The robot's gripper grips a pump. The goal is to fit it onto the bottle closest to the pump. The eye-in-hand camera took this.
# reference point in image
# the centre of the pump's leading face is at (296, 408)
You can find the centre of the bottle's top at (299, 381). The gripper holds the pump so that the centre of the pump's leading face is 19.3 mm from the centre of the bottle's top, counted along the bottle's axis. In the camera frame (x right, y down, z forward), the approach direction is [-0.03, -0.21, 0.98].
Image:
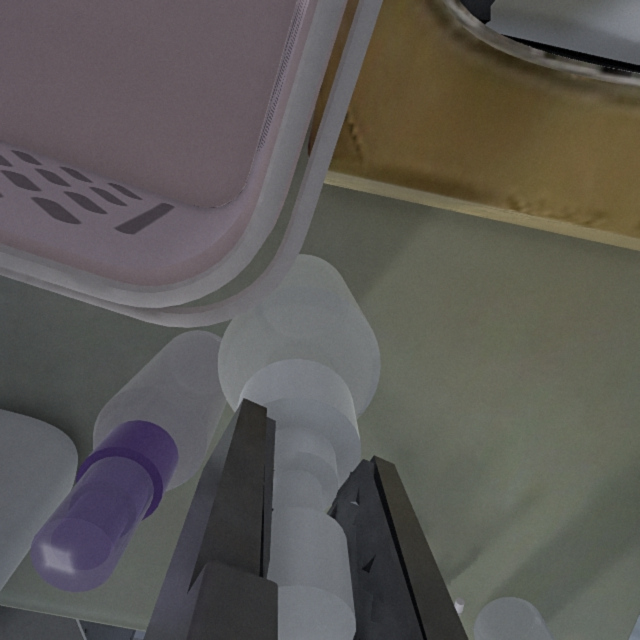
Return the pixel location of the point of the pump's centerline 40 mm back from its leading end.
(288, 566)

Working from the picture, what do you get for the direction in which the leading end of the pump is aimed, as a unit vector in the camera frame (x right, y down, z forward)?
[-0.01, -0.41, 0.91]

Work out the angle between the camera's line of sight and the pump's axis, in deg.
34.5°

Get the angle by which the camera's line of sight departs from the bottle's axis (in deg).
19.0°

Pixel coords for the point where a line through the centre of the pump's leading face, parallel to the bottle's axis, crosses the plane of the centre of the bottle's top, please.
(297, 379)

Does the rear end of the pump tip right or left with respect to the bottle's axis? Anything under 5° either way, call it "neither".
neither

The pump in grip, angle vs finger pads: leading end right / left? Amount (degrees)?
Right, 1.0°

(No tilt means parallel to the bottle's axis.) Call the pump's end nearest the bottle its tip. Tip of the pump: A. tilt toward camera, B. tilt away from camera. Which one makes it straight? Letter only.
B

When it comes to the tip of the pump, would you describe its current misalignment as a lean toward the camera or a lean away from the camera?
Toward
